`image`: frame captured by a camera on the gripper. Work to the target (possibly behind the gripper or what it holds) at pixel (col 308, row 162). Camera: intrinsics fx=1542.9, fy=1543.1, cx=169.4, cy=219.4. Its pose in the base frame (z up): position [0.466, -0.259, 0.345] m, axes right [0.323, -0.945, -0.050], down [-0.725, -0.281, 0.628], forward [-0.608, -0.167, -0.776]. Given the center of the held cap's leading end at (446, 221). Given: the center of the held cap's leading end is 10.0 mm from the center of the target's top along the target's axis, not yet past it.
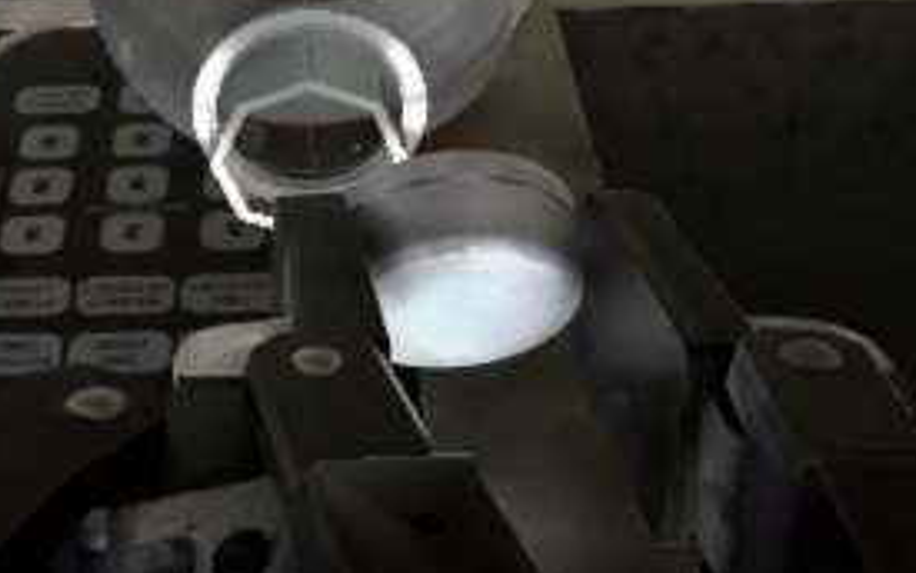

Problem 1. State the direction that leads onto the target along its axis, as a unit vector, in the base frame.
[0.00, 0.00, -1.00]
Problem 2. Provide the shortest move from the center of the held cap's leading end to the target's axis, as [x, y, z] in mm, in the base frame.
[-4.7, 14.5, 0.0]
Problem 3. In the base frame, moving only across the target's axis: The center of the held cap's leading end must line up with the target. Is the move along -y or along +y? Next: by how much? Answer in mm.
14.5 mm +y
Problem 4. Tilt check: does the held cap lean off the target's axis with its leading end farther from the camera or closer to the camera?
closer
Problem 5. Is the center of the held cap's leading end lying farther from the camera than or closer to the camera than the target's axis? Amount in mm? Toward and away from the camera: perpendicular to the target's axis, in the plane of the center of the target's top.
2.6 mm farther
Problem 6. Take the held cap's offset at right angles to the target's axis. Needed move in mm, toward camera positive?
2.6 mm
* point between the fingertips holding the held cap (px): (452, 274)
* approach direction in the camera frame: [0.05, -0.63, 0.78]
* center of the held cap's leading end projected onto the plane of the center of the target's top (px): (438, 168)
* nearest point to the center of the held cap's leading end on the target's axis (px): (310, 215)
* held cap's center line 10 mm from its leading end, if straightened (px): (454, 280)
